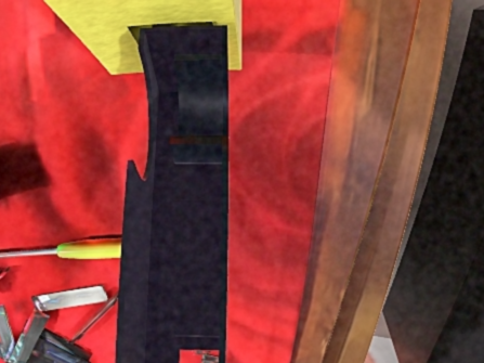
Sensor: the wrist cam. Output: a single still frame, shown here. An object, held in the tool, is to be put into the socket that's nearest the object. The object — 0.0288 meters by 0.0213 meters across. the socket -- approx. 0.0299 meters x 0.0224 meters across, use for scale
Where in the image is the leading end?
(188, 60)
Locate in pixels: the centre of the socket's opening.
(178, 45)
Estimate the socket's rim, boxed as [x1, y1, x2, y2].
[126, 21, 221, 65]
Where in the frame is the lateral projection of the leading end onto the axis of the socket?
(177, 71)
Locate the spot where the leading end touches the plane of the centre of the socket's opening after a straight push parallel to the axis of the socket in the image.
(188, 33)
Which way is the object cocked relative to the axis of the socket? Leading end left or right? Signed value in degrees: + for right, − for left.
1
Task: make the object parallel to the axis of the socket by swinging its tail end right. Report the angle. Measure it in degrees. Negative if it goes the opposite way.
1
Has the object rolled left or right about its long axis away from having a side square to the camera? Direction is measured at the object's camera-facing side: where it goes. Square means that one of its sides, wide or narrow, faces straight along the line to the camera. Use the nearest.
Left
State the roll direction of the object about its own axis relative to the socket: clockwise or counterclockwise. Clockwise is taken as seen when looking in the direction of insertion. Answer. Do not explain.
Clockwise
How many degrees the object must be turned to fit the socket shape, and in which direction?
3° counterclockwise
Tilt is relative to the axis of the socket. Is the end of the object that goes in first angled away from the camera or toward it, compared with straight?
away
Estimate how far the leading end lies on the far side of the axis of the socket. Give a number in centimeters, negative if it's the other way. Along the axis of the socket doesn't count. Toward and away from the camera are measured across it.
-0.83
